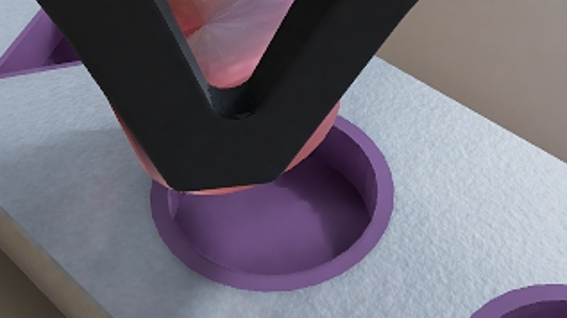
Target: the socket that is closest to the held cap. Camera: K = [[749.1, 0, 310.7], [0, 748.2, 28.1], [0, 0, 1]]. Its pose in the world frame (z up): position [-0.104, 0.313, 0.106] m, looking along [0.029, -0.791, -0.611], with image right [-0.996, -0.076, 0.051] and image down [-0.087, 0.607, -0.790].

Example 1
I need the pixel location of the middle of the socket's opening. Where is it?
(273, 184)
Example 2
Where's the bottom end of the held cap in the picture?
(238, 110)
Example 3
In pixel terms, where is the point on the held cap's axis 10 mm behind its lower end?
(219, 61)
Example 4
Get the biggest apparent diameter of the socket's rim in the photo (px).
210
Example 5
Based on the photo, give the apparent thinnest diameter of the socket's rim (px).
163
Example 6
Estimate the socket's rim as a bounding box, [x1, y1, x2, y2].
[168, 111, 378, 275]
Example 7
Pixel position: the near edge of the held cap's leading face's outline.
(234, 192)
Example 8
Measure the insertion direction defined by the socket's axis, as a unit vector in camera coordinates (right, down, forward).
[-0.05, 0.79, 0.61]
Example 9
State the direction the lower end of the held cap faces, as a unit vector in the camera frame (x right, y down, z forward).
[0.22, 0.77, 0.59]
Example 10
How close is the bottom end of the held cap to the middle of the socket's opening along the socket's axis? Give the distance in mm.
11.9 mm
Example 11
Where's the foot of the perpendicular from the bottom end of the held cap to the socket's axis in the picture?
(275, 131)
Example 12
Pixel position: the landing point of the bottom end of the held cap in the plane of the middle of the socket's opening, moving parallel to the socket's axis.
(238, 163)
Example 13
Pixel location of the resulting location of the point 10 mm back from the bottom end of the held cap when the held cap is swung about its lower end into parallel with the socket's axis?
(237, 60)
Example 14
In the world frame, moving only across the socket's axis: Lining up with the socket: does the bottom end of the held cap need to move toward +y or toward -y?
+y
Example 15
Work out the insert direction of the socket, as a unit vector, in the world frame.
[0.00, 0.00, -1.00]
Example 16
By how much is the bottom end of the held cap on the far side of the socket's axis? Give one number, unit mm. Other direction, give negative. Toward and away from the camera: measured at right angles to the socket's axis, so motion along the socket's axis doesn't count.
4.5
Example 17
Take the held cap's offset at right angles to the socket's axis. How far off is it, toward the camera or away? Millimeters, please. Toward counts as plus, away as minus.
-4.5 mm
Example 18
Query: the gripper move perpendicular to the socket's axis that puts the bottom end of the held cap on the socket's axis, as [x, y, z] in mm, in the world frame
[-6.2, 3.7, 0.0]
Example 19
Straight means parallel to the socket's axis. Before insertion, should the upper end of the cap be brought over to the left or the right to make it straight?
right
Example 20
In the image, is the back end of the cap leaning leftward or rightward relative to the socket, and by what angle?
Leftward, 15°
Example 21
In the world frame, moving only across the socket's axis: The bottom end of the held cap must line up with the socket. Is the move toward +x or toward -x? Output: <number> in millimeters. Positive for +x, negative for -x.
-6.2
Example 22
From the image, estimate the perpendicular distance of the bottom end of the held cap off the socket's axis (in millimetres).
7.2
